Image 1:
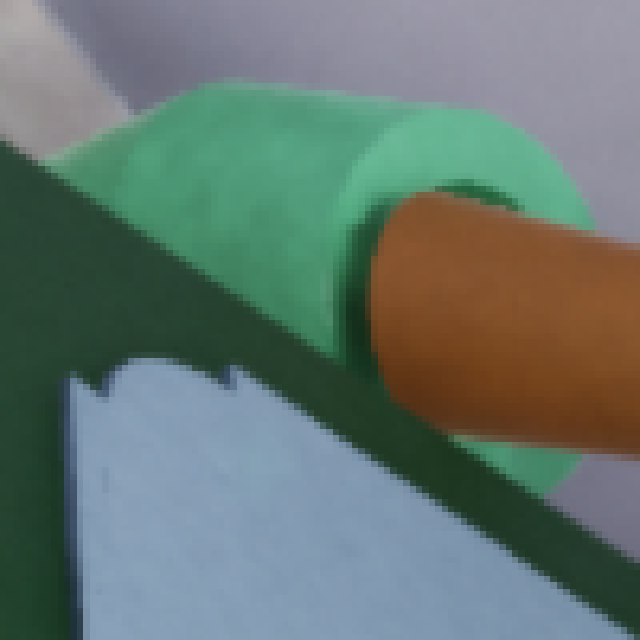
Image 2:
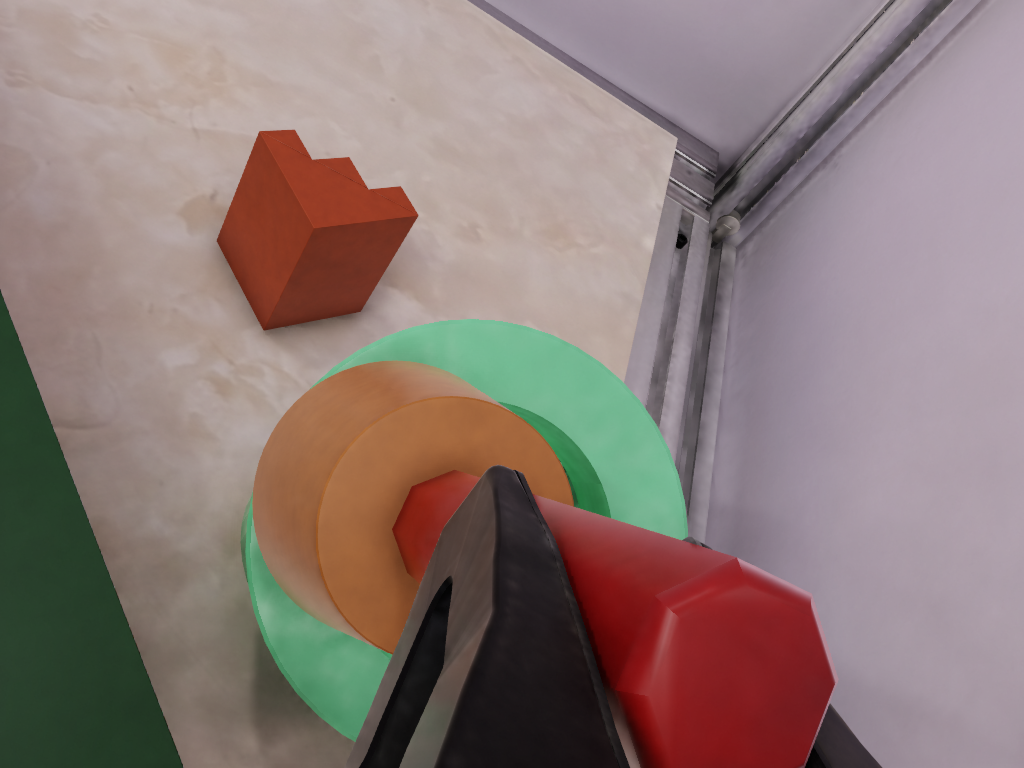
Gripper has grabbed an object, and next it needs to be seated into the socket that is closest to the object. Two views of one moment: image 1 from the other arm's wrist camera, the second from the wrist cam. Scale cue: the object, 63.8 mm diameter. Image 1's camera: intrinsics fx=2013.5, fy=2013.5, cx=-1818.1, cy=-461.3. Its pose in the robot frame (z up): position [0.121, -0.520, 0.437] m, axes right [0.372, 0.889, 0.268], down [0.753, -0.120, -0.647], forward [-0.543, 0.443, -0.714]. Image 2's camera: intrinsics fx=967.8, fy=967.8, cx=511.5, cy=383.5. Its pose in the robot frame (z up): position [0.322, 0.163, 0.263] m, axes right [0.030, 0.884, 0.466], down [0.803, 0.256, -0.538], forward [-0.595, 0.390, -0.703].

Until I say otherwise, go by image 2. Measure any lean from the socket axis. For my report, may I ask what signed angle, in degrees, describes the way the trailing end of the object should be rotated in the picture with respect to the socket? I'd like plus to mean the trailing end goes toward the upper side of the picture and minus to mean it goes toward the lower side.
+4°
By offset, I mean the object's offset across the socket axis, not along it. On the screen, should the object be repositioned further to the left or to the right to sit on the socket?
It should be repositioned further to the right.
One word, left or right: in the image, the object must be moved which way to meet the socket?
right
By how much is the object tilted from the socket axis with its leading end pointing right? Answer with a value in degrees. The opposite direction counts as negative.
-7
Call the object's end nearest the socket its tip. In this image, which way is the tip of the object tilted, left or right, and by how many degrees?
Left, 7 degrees
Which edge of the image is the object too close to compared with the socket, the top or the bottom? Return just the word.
top
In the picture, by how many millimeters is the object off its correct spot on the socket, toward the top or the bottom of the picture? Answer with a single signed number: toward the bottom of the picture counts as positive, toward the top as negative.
-10.2 mm
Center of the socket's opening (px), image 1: [476, 308]
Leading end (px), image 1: [436, 311]
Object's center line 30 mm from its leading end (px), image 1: [600, 343]
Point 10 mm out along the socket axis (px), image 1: [525, 318]
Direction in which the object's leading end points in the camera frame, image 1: [-0.34, 0.09, 0.94]
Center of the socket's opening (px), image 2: [477, 540]
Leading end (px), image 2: [395, 498]
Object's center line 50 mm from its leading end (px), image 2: [448, 528]
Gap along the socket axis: 4.6 mm
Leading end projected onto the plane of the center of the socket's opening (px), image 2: [393, 498]
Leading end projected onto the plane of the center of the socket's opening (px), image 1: [414, 307]
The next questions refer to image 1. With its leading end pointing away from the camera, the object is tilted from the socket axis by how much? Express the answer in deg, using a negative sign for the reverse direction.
-8
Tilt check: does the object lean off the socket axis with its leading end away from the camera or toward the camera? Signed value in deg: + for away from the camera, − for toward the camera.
-8
